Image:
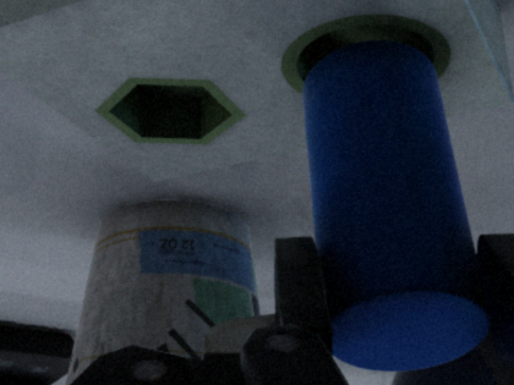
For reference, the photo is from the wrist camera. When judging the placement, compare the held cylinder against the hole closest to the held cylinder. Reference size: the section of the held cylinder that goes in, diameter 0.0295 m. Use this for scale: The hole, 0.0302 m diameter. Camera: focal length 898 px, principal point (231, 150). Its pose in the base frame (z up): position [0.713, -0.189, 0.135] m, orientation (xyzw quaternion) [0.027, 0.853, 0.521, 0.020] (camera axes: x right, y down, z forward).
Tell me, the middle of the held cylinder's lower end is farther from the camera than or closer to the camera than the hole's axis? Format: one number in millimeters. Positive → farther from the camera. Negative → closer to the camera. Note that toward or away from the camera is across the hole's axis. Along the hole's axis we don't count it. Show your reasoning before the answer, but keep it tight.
Leading end at (369, 88), hole at (364, 63)
Gap along the axis ≈ 5.3 mm
Pushed straight in, it lands at (367, 68)
Its miss has a component of 4.5 px farther from the camera
Scale that way ≈ 2.41 px/mm
Offset = 4.5 / 2.41 = 1.9 mm
=> 1.9

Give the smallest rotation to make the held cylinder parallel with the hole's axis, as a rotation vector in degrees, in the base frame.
[-13, 2, 0]

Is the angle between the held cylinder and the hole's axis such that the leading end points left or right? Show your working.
Leading end at (369, 88)
50 mm back along its center line: (400, 283)
If it were straight, that would be at (385, 309)
The difference has a component of 15.9 px right
At about 5.37 px/mm, that's 15.9 / 5.37 = 3.0 mm
Its tail end leans asin(3.0 / 50) = 3° that way, so its leading end points left
=> left

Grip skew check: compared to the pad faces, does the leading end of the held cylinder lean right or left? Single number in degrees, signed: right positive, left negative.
0

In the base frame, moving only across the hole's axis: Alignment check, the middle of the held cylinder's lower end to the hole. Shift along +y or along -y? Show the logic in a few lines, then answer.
Move right ≈ -0.5 mm, along [-0.99, -0.11, 0.00]
Move farther from the camera ≈ -1.9 mm, along [-0.11, 0.99, 0.00]
y: -0.5 × -0.11 + -1.9 × 0.99 = -1.8 mm
=> -y

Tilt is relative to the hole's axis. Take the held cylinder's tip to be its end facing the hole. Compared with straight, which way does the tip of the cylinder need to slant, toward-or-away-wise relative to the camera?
Toward the camera

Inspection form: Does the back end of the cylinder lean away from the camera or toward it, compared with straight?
The back end leans 13° toward the camera.

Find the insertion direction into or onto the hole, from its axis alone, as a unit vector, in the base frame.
[0.00, 0.00, -1.00]

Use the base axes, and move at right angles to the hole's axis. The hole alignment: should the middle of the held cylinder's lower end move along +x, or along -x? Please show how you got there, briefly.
Move right ≈ -0.5 mm, along [-0.99, -0.11, 0.00]
Move farther from the camera ≈ -1.9 mm, along [-0.11, 0.99, 0.00]
x: -0.5 × -0.99 + -1.9 × -0.11 = 0.7 mm
=> +x
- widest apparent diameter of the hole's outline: 138 px
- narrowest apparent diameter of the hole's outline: 73 px
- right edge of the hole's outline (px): (434, 57)
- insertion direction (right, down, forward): [0.01, -0.89, 0.46]
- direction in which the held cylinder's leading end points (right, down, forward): [-0.01, -0.76, 0.65]
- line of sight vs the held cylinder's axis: 46 degrees
